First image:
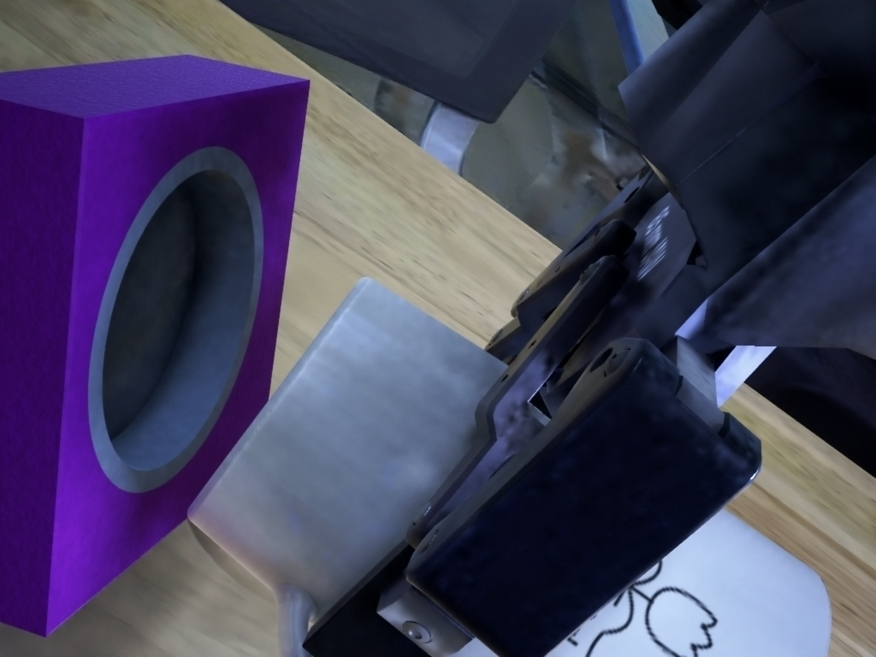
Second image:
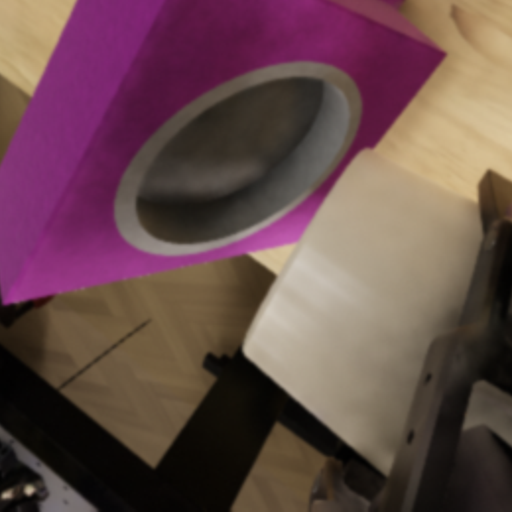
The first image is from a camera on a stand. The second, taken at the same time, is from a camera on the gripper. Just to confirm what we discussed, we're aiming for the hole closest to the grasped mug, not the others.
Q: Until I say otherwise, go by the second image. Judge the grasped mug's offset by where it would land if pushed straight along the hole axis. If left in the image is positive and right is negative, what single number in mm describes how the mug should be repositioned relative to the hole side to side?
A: +1 mm
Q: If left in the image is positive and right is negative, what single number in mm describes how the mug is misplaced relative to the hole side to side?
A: -1 mm
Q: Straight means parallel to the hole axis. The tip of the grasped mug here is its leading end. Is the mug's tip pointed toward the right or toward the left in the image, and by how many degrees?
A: Toward the left, 23°
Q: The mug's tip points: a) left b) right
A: a
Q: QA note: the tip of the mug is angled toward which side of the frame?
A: Left
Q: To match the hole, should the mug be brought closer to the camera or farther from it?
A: Closer
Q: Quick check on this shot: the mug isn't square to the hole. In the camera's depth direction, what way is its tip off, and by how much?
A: Toward the camera, 17°
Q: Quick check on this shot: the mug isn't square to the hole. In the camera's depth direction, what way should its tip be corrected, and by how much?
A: Away from the camera, 17°
